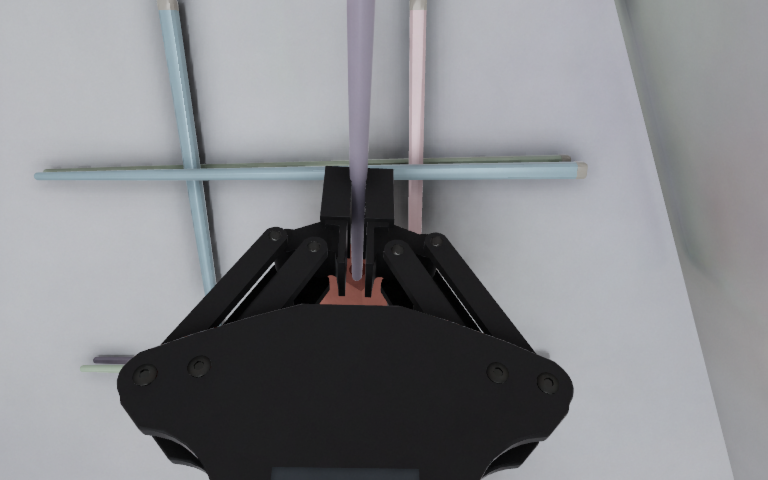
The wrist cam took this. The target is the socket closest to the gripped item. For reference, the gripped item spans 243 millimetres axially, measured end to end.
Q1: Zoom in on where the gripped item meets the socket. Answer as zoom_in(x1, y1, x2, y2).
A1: zoom_in(300, 220, 400, 320)
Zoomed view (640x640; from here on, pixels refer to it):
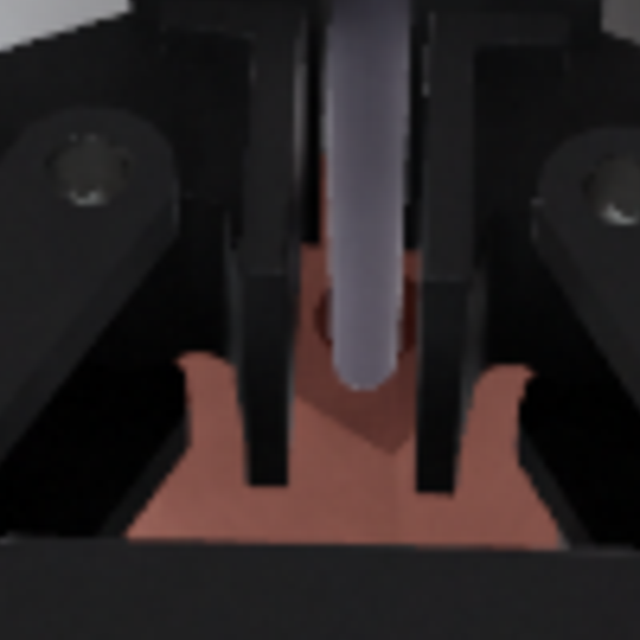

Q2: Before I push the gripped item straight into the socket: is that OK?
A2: Not yet. Swing the gripped item's tail end 4° to the left, pivoting on its leading end. Shift the gripped item 0.5 cm away from the viewer. Then guide it straight in.

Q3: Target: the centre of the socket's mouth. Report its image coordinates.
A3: (372, 315)

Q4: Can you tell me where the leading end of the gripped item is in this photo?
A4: (364, 372)

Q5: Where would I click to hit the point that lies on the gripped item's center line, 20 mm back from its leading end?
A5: (367, 148)

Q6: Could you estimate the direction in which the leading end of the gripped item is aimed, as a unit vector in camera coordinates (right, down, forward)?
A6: [-0.05, 0.63, 0.78]

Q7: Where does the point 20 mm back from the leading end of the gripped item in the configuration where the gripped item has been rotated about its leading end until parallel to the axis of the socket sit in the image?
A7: (342, 148)

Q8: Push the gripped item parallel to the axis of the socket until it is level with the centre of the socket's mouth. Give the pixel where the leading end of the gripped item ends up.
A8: (366, 393)

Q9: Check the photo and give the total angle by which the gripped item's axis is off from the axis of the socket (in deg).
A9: 4
